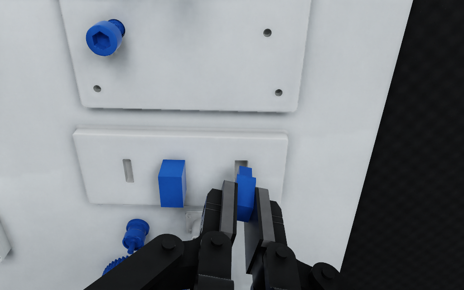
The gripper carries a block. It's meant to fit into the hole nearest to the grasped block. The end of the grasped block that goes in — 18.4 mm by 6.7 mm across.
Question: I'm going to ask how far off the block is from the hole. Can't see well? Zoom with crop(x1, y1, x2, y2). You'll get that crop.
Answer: crop(200, 110, 300, 210)
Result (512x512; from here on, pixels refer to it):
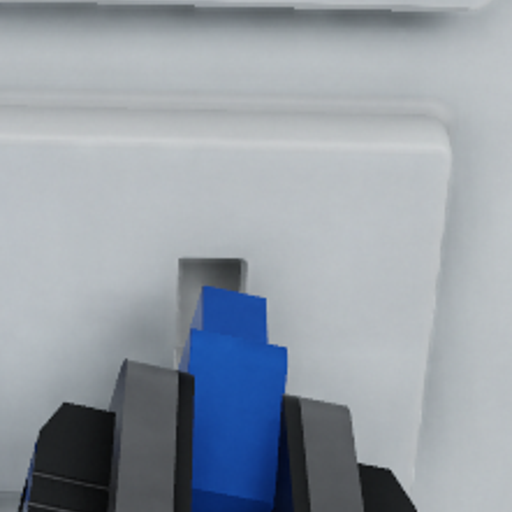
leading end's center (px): (213, 360)
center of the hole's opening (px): (210, 331)
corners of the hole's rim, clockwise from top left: (177, 259), (245, 260), (241, 399), (176, 398)
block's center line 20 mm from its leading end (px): (213, 490)
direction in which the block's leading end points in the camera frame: [0.02, -0.54, 0.84]
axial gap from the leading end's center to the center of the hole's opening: 12 mm
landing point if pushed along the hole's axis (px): (211, 294)
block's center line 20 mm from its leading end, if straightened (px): (216, 488)
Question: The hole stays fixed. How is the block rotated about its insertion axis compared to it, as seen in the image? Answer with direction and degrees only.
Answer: clockwise 13 degrees
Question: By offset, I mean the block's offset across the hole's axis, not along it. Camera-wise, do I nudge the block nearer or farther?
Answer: farther
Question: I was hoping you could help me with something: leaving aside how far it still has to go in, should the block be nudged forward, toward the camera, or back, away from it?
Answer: back
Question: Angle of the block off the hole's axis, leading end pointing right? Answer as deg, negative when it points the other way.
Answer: 1
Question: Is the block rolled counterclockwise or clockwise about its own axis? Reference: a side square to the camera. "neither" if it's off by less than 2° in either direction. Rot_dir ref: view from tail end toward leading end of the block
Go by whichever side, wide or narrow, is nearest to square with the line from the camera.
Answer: clockwise
